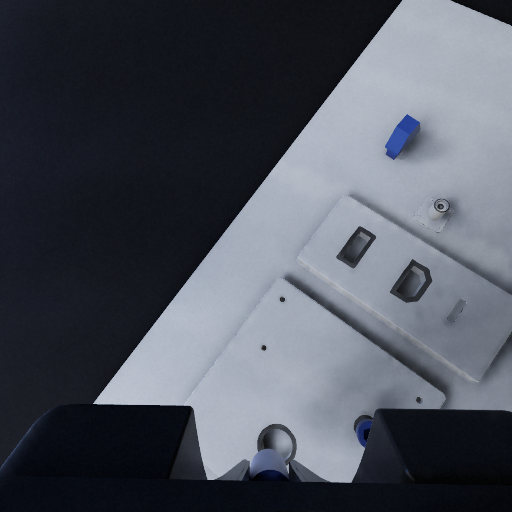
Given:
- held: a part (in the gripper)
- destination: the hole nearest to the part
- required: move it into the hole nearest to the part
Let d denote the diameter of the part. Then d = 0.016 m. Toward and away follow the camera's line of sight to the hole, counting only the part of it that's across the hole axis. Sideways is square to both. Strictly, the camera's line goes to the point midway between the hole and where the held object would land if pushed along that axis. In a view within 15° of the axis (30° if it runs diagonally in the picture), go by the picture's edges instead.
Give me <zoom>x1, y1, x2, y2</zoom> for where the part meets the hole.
<zoom>200, 382, 330, 512</zoom>
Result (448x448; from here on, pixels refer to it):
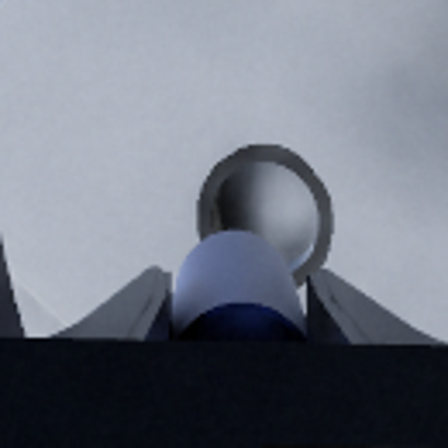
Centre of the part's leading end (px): x=234, y=297
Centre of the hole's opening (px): x=264, y=220
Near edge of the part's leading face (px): x=258, y=235
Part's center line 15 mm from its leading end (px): x=236, y=322
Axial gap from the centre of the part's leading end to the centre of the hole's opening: 3.62 cm
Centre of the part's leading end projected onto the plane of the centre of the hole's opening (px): x=264, y=224
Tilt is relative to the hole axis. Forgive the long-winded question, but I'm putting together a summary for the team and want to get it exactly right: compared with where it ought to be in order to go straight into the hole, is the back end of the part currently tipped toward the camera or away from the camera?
Toward
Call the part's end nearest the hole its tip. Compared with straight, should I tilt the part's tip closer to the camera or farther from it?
Closer to the camera.
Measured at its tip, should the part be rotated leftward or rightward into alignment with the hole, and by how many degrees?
Rightward, 5°
